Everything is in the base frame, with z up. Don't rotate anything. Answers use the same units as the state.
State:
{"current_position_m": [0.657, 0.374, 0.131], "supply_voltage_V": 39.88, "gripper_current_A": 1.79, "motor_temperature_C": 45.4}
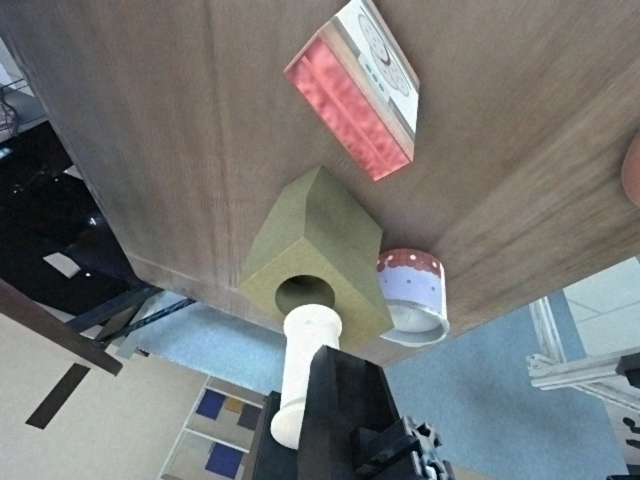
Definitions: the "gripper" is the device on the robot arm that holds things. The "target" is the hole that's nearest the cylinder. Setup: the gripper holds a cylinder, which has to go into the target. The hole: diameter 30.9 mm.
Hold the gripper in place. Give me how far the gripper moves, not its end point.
[0.000, 0.000, 0.000]
